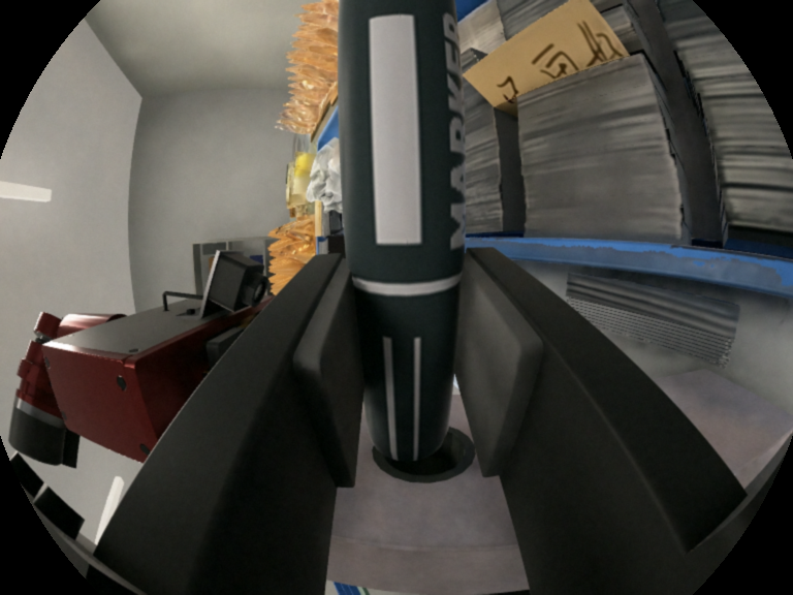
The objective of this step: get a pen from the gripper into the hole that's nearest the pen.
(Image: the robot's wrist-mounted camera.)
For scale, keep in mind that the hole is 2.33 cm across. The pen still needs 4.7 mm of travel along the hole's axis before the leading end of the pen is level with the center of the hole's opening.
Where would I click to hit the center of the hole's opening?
[423, 448]
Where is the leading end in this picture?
[407, 432]
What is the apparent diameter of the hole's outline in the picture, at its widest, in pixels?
83 px
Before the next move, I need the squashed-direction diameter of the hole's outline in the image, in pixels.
48 px
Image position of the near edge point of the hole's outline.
[424, 475]
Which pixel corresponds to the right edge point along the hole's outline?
[465, 447]
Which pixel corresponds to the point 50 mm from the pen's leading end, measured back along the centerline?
[404, 255]
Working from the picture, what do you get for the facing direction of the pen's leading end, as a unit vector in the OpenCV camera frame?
[0.03, 0.93, 0.37]
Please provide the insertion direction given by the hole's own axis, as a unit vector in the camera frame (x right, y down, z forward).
[0.02, 0.99, 0.12]
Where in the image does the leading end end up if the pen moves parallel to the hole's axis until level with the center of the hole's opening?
[407, 445]
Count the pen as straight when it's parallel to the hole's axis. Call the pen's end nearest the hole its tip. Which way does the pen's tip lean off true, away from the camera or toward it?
Away
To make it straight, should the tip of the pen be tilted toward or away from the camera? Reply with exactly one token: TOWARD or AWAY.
TOWARD
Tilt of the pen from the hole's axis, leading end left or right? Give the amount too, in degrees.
0°
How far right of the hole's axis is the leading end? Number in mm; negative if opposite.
-4.6
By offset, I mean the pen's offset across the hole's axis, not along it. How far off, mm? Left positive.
4.6 mm
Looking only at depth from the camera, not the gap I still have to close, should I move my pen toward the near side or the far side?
Toward the near side.
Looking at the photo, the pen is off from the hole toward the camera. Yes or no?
No
